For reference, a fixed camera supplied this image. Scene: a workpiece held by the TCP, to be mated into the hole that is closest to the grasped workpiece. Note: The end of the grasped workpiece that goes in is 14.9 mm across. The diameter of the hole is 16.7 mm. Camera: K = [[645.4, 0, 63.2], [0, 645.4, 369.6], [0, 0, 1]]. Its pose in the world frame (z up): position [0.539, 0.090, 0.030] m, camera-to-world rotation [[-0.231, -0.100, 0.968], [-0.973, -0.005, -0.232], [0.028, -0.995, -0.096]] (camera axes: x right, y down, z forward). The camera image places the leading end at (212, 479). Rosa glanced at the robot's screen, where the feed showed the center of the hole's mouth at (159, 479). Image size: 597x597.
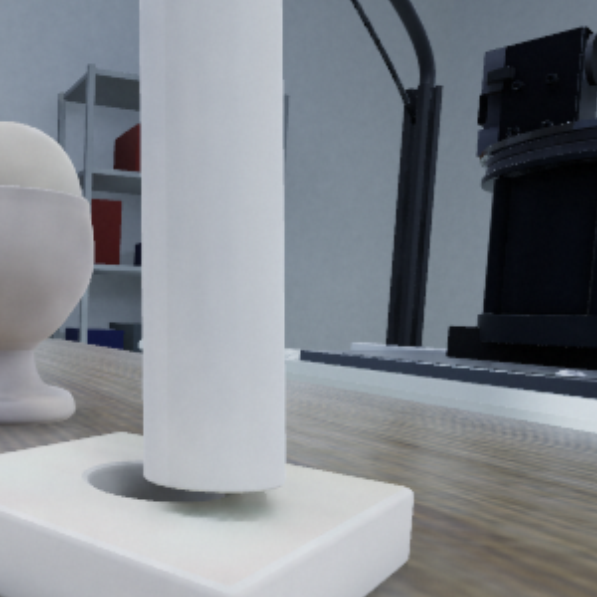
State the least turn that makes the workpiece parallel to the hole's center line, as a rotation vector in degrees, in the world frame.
[0, -5, 0]
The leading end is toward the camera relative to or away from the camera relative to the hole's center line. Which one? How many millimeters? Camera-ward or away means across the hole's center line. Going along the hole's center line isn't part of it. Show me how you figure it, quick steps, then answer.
Leading end at (212, 479), hole at (159, 479)
Gap along the axis ≈ 2.3 mm
Pushed straight in, it lands at (211, 500)
Its miss has a component of 16.9 px toward the camera
Scale that way ≈ 2.35 px/mm
Offset = 16.9 / 2.35 = 7.2 mm
Answer: 7.2 mm toward
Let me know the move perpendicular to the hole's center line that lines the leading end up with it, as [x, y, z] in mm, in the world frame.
[9.0, 2.4, 0.0]
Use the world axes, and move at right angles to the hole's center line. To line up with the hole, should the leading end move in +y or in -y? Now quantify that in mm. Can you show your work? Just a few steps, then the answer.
Move right ≈ -6.0 mm, along [-0.42, -0.91, 0.00]
Move away from the camera ≈ 7.2 mm, along [0.91, -0.42, 0.00]
y: -6.0 × -0.91 + 7.2 × -0.42 = 2.4 mm
Answer: 2.4 mm +y
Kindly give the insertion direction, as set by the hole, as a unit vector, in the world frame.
[0.00, 0.00, -1.00]
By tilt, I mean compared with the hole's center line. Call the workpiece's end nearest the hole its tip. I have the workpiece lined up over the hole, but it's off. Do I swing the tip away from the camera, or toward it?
Away from the camera.
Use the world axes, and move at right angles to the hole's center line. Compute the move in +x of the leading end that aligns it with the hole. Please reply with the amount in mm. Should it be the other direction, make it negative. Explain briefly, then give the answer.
Move right ≈ -6.0 mm, along [-0.42, -0.91, 0.00]
Move away from the camera ≈ 7.2 mm, along [0.91, -0.42, 0.00]
x: -6.0 × -0.42 + 7.2 × 0.91 = 9.1 mm
Answer: 9.1
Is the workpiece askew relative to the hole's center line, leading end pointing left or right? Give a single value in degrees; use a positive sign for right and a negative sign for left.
2
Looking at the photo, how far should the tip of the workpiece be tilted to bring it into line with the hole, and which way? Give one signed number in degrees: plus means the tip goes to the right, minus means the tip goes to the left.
-2°
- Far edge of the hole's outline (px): (162, 462)
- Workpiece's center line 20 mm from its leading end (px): (214, 293)
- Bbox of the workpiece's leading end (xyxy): [143, 467, 285, 493]
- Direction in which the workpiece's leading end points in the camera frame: [0.00, 1.00, 0.02]
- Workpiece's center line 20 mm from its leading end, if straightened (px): (222, 292)
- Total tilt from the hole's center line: 5°
